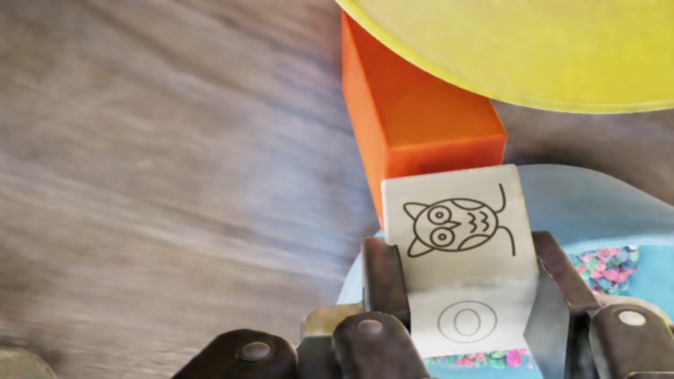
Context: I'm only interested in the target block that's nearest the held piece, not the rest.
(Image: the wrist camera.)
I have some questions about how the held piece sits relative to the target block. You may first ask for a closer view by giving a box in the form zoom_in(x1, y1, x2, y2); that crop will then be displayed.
zoom_in(290, 49, 620, 379)
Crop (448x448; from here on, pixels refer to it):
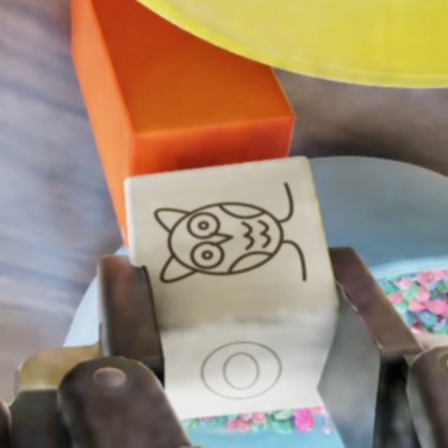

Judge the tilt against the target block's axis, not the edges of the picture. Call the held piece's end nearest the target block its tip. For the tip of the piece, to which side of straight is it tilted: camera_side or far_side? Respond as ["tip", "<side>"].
["tip", "camera_side"]

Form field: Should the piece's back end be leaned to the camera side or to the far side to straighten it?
The back end should be leaned 3° to the camera side.

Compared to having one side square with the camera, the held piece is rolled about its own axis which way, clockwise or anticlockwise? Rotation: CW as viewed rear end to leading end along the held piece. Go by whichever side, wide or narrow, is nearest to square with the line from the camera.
Clockwise

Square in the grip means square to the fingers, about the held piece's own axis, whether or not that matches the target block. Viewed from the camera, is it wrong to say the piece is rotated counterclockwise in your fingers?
No

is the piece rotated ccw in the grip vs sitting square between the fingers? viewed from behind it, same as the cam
yes

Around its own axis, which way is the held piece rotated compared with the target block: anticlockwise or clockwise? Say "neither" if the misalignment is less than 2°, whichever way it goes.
Anticlockwise

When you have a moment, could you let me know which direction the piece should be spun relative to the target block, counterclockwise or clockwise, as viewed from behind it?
Clockwise

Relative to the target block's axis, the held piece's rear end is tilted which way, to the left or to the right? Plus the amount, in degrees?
10° left

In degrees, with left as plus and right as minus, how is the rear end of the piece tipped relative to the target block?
+10°

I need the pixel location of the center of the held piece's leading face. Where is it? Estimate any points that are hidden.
(219,218)

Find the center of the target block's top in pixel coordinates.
(207,187)

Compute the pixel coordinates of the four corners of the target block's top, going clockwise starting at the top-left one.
(130,135), (298,115), (275,232), (124,252)

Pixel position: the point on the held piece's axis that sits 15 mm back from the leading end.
(229,291)

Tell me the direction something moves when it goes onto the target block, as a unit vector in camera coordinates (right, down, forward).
[-0.16, -0.69, 0.70]

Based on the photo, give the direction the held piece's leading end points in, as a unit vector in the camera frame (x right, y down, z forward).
[-0.02, -0.78, 0.63]

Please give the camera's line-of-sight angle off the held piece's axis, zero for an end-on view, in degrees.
53

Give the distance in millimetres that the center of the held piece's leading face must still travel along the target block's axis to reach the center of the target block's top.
7 mm

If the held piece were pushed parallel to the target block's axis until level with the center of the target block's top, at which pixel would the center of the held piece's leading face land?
(208,190)
